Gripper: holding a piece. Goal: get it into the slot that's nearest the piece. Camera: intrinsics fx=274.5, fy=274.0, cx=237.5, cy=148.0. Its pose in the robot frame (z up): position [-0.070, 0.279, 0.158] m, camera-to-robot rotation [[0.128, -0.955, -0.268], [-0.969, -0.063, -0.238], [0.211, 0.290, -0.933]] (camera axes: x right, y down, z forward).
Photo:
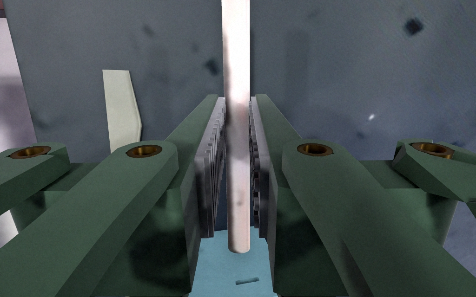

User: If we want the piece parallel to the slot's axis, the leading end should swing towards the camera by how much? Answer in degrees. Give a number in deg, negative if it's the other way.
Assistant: -1
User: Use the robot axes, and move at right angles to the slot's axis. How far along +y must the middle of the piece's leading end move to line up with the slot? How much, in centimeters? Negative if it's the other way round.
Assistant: -0.3
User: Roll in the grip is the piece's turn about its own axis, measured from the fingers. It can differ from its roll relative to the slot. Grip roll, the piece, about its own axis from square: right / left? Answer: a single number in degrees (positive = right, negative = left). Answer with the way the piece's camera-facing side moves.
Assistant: -1
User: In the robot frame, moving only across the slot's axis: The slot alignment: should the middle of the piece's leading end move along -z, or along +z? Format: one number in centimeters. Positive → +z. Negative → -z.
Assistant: 0.6
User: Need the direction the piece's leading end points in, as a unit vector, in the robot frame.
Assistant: [-0.99, -0.14, 0.02]
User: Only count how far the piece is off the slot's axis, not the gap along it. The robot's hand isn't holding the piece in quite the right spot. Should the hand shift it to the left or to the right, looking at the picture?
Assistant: It should shift it to the right.
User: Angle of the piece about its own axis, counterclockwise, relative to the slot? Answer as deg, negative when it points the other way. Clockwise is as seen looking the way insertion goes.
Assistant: -14
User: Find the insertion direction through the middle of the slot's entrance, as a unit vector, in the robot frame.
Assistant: [-0.99, -0.14, 0.00]
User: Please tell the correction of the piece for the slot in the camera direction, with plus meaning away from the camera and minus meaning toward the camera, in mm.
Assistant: -5 mm
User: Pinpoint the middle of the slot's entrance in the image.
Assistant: (247, 280)
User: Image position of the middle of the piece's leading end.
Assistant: (239, 252)
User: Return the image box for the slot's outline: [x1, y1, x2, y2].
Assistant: [234, 276, 259, 285]
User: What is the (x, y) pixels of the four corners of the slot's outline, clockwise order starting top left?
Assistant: (234, 280), (258, 276), (259, 280), (235, 285)
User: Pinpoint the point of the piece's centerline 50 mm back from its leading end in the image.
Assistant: (237, 162)
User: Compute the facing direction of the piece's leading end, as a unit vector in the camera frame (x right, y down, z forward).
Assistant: [0.01, 0.96, 0.28]
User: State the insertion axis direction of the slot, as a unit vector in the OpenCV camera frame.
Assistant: [0.01, 0.95, 0.30]
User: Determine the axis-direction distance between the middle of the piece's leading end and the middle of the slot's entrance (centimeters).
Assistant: 1.3 cm
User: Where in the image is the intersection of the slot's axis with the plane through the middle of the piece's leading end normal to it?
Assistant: (247, 260)
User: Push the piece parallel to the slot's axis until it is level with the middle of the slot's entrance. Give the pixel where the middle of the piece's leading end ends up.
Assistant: (239, 273)
